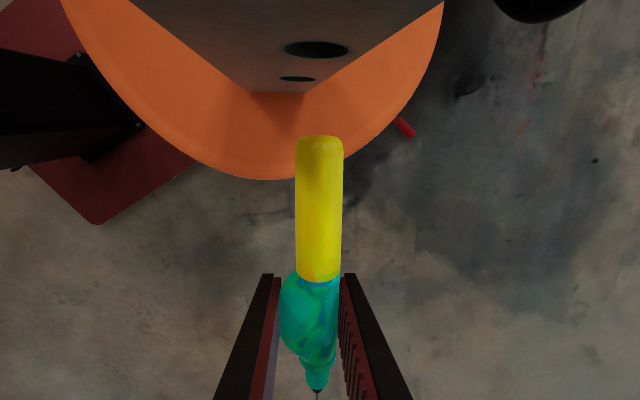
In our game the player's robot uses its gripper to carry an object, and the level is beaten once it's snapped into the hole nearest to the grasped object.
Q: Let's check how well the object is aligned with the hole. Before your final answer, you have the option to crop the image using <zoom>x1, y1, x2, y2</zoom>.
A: <zoom>140, 10, 480, 350</zoom>
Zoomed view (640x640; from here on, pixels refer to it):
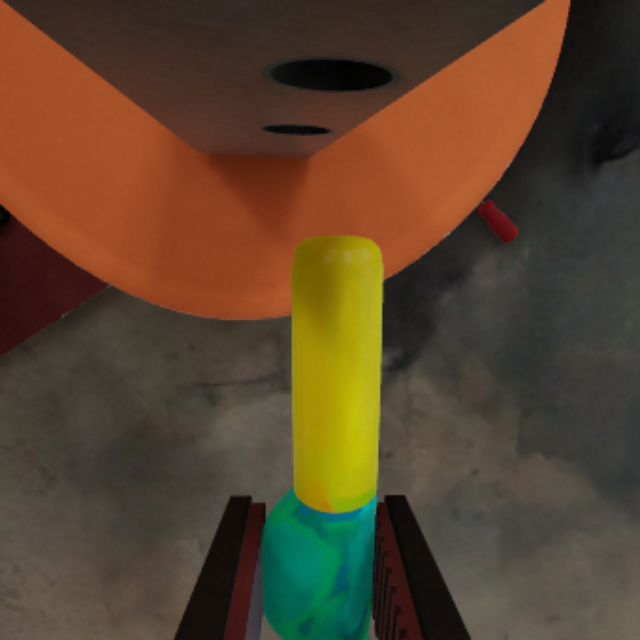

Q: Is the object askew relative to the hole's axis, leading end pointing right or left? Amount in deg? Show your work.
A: Leading end at [337, 234]
50 mm back along its center line: [335, 491]
If it were straight, that would be at [332, 486]
The difference has a component of 3.2 px right
At about 4.92 px/mm, that's 3.2 / 4.92 = 0.7 mm
Its back end leans asin(0.7 / 50) = 1° that way, so its leading end points left
Answer: left, 1°

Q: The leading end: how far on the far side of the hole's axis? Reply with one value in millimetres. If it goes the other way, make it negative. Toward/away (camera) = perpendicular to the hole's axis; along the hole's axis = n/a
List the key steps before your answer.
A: Leading end at [337, 234], hole at [331, 77]
Gap along the axis ≈ 23.5 mm
Pushed straight in, it lands at [341, 71]
Its miss has a component of 6.2 px towards the camera
Scale that way ≈ 1.7 px/mm
Offset = 6.2 / 1.7 = 3.6 mm
Answer: -3.6
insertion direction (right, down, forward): [0.02, -0.94, -0.34]
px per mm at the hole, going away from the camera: 1.6
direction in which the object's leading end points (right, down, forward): [0.01, -0.95, -0.31]
